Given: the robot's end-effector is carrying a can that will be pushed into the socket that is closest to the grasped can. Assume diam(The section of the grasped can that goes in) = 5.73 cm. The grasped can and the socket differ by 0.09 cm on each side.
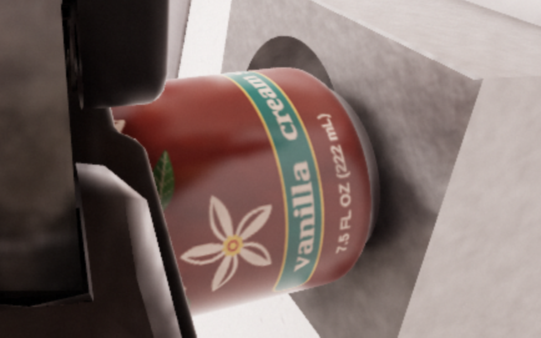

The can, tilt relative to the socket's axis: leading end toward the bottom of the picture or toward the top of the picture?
Up
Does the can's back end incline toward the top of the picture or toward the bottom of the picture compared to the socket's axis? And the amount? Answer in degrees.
4° down
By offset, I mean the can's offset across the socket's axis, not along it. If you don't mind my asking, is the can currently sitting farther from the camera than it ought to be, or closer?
closer
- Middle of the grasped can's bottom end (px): x=322, y=168
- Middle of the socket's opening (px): x=283, y=131
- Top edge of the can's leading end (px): x=307, y=83
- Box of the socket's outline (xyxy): [238, 36, 342, 228]
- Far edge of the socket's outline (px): x=239, y=137
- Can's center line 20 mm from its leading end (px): x=257, y=179
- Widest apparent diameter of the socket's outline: 194 px
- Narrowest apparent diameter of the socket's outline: 103 px
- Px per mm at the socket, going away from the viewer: 1.7
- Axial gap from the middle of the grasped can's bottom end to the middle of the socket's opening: 1.7 mm
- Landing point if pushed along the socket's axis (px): x=327, y=168
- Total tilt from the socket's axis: 4°
